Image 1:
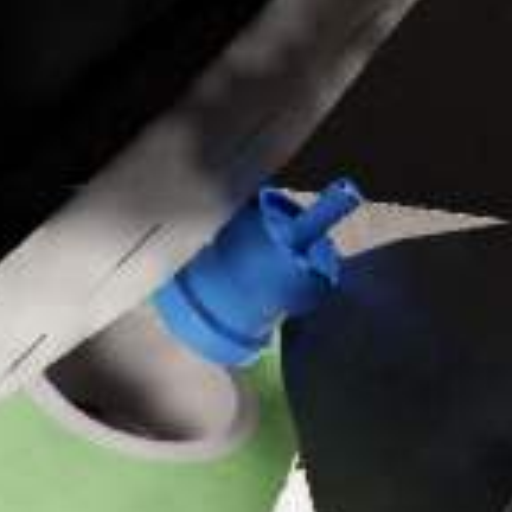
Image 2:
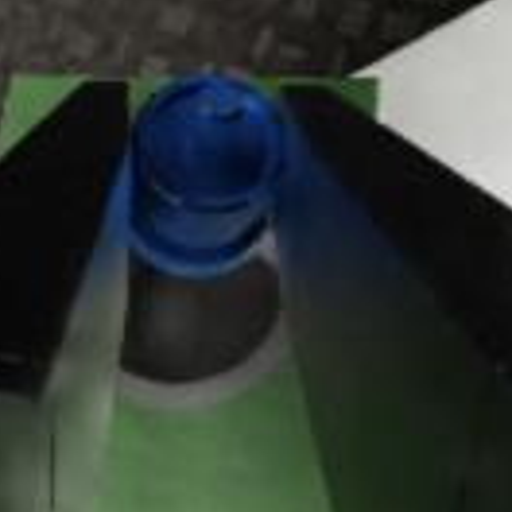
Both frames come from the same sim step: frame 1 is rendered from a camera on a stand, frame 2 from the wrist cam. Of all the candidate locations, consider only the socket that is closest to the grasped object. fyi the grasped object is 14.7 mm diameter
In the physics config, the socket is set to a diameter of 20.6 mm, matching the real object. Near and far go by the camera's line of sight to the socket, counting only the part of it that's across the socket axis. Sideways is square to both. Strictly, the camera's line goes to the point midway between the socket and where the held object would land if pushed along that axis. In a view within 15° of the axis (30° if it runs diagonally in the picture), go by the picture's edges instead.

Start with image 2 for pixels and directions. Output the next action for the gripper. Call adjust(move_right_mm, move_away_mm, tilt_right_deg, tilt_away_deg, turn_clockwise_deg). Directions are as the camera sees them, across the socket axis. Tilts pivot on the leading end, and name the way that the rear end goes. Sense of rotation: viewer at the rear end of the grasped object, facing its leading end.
adjust(-4.2, -4.5, -14, 8, 0)
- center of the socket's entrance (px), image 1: (144, 371)
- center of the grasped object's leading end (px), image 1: (204, 316)
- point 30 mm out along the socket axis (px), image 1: (293, 133)
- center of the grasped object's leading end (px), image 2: (193, 208)
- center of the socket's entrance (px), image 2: (181, 284)
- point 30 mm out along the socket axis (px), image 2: (113, 146)
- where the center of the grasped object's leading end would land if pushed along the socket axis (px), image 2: (203, 230)
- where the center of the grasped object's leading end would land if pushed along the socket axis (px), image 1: (179, 354)
